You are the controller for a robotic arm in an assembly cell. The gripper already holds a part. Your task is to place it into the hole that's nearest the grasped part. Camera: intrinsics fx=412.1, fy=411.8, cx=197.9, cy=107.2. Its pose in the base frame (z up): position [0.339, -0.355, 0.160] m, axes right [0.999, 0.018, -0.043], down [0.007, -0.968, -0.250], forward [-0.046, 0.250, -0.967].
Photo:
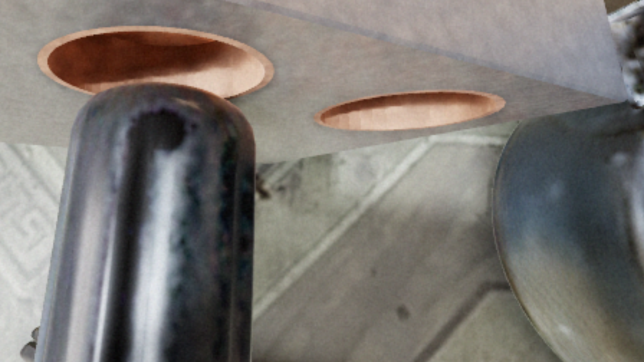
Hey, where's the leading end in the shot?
[168, 100]

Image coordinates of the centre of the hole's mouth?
[158, 75]

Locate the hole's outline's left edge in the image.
[50, 70]

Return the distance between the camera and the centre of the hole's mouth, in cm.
5.9 cm

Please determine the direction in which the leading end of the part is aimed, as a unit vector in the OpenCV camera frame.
[0.08, -0.95, 0.29]

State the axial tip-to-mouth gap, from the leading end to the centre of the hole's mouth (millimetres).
1.2

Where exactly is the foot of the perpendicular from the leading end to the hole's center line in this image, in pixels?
[158, 83]

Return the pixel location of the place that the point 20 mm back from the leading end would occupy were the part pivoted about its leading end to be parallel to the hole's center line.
[164, 227]

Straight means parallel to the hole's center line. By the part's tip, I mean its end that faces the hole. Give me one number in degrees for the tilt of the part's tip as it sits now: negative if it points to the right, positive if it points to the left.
-4°

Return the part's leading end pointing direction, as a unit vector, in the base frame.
[0.06, 1.00, -0.04]

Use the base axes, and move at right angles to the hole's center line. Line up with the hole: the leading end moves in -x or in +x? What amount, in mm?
0.5 mm -x

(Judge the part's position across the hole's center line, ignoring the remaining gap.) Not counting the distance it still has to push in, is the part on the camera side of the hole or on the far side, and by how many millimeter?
On the far side, 8.8 mm.

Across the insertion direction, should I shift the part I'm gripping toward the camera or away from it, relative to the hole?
I should shift it toward the camera.

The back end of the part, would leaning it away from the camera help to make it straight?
Yes

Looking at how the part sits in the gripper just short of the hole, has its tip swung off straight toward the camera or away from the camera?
Its tip has swung 2° away from the camera.

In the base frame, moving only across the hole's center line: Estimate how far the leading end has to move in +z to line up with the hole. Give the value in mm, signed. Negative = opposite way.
9.0

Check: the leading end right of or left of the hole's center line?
Right

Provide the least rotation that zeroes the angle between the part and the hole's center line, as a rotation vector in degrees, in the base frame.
[3, 0, 3]
